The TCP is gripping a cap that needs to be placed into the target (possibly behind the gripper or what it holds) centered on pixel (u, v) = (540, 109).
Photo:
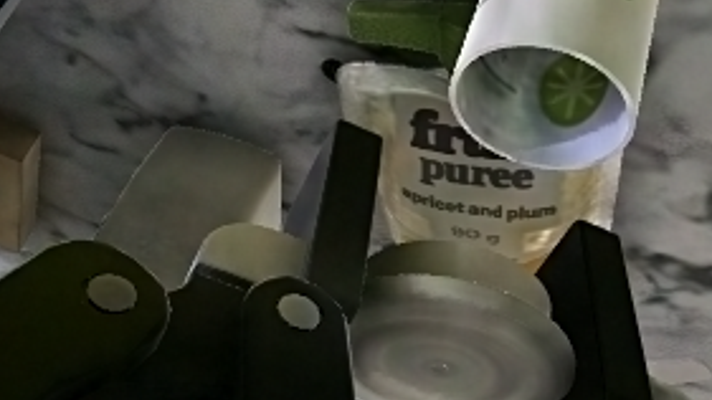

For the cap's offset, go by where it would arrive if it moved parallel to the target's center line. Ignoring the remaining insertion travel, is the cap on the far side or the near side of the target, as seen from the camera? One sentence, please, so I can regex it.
It is on the far side.
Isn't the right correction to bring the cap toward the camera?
Yes
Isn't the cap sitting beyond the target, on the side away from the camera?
Yes
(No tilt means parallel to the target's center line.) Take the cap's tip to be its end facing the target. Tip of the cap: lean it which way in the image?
Right
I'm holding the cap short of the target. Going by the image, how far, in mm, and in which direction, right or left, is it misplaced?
5.1 mm, left
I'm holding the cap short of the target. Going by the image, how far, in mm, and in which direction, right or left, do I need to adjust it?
5.1 mm, right
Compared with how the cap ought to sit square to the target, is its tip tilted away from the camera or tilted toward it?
Away from the camera
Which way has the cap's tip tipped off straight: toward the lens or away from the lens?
Away from the lens, by 3.5°.
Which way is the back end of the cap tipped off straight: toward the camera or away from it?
The back end is tipped toward the camera.
